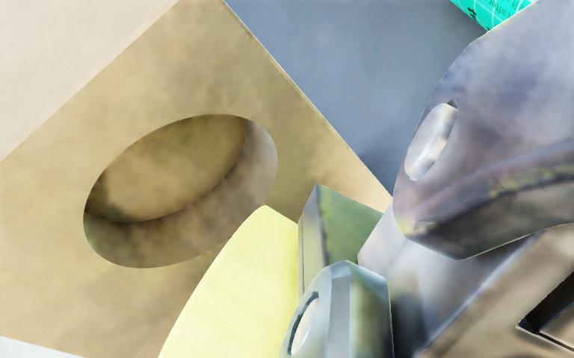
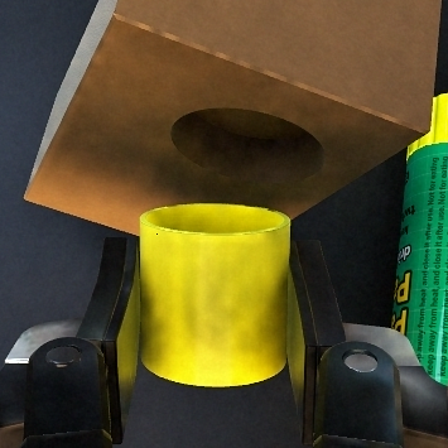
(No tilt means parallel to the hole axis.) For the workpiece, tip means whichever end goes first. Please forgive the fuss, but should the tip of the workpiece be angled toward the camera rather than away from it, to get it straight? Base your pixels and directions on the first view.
No
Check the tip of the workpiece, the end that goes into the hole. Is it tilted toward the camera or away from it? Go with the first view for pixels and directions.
Toward the camera
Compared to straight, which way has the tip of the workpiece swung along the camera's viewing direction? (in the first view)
Toward the camera
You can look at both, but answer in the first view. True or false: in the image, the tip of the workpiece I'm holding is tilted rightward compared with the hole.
False
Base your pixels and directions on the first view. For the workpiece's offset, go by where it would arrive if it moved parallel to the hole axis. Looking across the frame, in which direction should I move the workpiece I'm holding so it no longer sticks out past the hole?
To the right.
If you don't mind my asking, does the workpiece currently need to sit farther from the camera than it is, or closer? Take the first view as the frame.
closer
